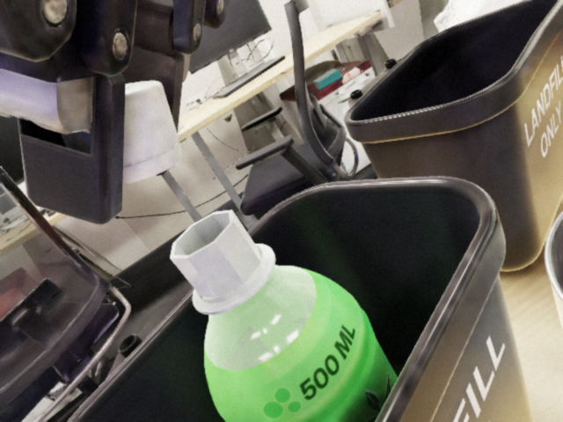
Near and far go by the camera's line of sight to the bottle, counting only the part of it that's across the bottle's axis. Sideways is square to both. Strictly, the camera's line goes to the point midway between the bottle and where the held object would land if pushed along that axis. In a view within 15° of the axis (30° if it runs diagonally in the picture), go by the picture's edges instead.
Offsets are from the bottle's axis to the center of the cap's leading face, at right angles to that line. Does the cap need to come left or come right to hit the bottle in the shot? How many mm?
Right, 5 mm

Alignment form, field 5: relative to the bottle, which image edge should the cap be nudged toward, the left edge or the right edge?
Right edge

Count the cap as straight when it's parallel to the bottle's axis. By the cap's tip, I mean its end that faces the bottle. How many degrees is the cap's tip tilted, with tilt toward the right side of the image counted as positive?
-17°

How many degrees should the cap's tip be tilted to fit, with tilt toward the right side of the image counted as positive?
17°

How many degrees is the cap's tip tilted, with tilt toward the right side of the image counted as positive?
-17°
